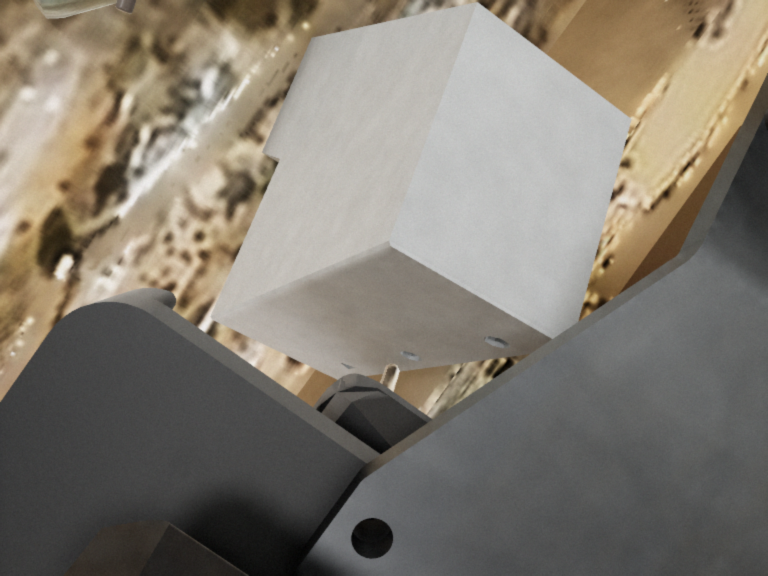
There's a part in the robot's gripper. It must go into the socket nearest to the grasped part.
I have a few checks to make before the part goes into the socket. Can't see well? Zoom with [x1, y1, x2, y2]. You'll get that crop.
[350, 320, 450, 420]
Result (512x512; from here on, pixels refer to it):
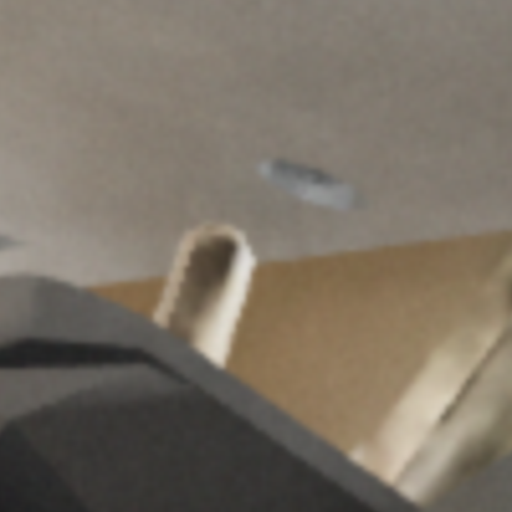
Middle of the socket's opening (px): (313, 185)
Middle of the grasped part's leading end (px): (223, 232)
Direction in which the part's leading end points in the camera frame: [0.29, -0.85, 0.44]
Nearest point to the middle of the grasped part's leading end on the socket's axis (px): (306, 206)
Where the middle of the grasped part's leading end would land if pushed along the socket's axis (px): (230, 212)

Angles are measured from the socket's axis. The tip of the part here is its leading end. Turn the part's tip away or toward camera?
toward

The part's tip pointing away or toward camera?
away

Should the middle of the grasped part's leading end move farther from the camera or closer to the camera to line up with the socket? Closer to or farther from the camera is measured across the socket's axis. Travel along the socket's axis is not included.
Closer

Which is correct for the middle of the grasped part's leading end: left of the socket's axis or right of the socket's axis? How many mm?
Left, 3 mm
